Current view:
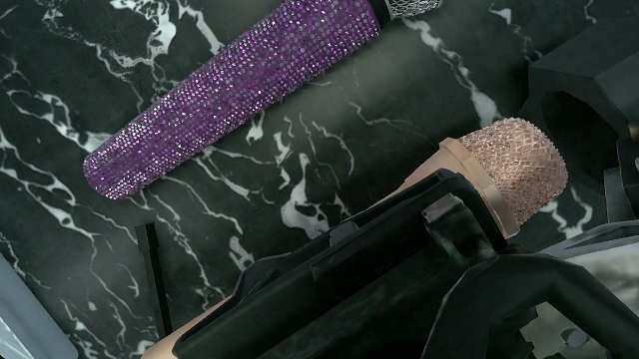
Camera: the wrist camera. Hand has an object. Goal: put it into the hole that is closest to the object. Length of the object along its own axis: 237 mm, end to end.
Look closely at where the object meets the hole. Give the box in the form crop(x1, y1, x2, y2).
crop(389, 30, 639, 280)
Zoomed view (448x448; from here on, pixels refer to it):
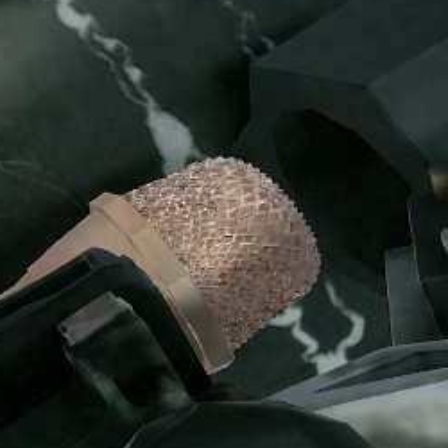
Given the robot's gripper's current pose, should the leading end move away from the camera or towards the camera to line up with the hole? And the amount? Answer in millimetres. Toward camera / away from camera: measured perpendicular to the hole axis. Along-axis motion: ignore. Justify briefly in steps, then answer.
Leading end at (277, 210), hole at (346, 196)
Gap along the axis ≈ 17.4 mm
Pushed straight in, it lands at (347, 169)
Its miss has a component of 18.0 px towards the camera
Scale that way ≈ 1.93 px/mm
Offset = 18.0 / 1.93 = 9.3 mm
Answer: away, 9.3 mm
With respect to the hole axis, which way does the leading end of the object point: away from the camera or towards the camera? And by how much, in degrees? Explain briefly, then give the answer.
If it were straight, the object would be seen about 72° from end-on
It's seen about 71° from end-on
Its tail end leans 72 - 71 = 1° towards the camera, so its leading end points away from the camera
Answer: away, 1 deg
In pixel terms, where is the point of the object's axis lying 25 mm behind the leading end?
(182, 266)
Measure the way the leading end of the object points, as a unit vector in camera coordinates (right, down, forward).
[0.82, -0.54, -0.19]
